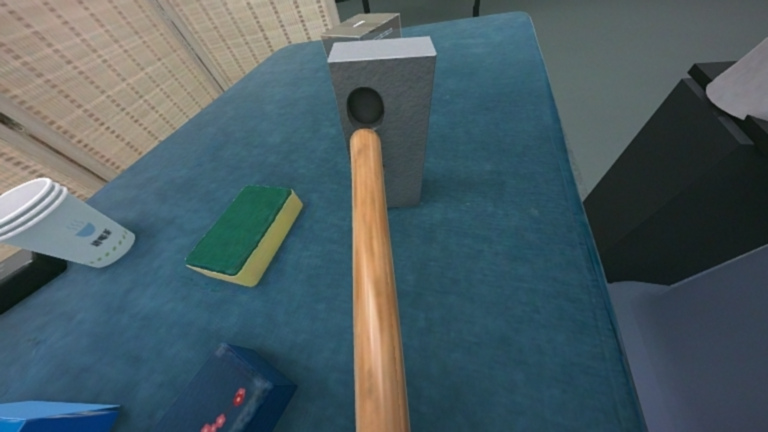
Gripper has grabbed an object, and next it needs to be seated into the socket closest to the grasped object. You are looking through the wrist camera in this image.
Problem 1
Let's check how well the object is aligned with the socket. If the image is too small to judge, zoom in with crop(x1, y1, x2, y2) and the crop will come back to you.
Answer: crop(270, 60, 500, 290)
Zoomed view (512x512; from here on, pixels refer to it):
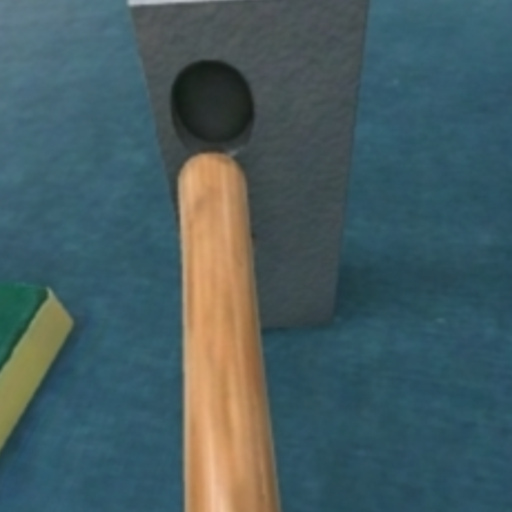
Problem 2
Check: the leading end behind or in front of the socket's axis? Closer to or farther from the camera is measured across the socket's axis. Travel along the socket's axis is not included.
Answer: behind
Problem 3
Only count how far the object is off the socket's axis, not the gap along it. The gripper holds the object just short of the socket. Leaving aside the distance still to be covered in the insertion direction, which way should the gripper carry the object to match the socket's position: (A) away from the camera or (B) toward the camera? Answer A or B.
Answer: B
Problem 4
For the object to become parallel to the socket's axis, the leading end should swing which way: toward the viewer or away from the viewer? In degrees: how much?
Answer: 6.2° away
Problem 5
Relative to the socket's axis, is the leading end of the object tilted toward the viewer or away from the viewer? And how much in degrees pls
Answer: 6.2° toward
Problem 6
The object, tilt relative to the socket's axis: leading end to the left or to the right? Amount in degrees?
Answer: 5.1° left
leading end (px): [212, 185]
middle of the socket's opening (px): [212, 113]
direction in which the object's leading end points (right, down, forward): [-0.09, -0.86, 0.50]
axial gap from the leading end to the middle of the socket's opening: 22.4 mm
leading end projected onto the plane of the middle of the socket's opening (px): [215, 145]
